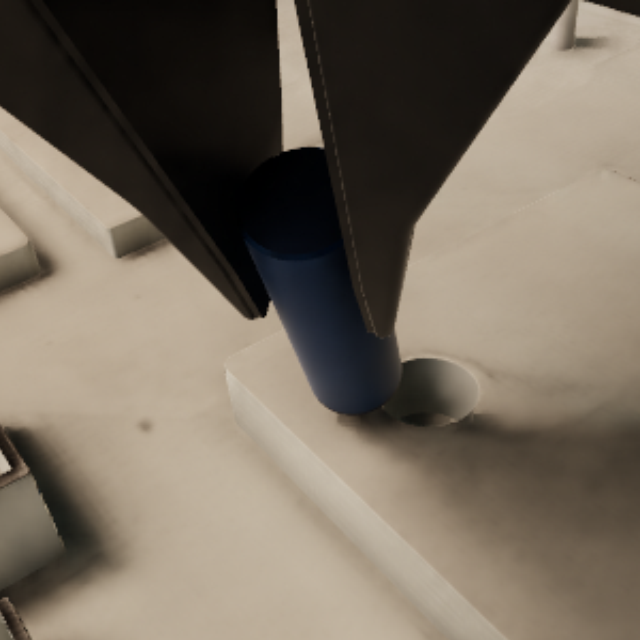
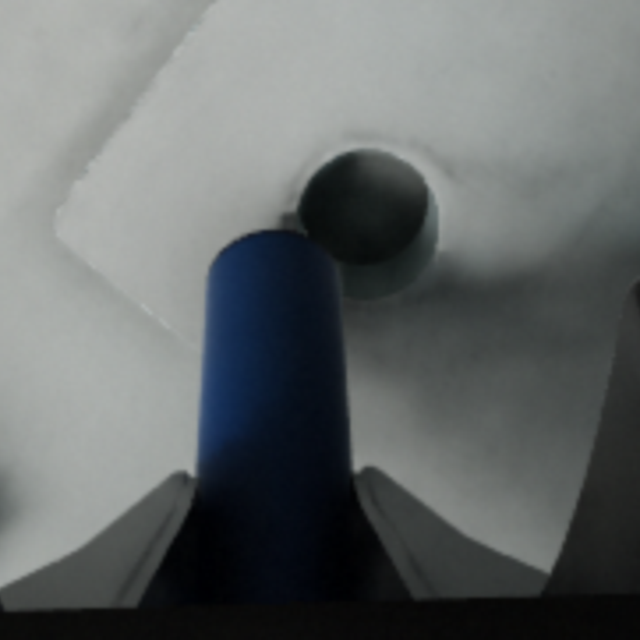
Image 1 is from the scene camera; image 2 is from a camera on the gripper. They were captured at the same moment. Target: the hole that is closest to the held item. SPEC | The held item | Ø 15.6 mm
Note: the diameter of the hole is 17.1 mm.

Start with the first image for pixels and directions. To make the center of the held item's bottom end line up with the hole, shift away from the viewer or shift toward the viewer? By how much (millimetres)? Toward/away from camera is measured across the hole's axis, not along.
Away, 2 mm
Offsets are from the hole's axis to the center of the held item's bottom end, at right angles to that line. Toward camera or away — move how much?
2 mm away from the camera.
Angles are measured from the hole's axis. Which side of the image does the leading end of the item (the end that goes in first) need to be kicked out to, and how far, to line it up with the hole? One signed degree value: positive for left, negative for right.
4°
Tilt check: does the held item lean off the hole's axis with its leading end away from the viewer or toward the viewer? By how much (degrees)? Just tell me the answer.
Away, 24 degrees
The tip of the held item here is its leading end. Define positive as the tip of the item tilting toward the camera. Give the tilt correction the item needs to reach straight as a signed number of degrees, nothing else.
24
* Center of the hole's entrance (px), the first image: [427, 390]
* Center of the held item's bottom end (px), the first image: [355, 372]
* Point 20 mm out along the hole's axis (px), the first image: [428, 296]
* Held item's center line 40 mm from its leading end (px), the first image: [314, 242]
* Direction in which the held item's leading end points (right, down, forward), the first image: [0.16, 0.39, 0.91]
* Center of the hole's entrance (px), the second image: [367, 223]
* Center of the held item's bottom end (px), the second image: [273, 282]
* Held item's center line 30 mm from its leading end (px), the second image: [274, 504]
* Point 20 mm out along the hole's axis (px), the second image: [376, 272]
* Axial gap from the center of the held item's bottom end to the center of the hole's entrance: 6 mm
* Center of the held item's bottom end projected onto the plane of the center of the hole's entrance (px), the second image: [274, 266]
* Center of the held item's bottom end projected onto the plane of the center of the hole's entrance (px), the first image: [357, 400]
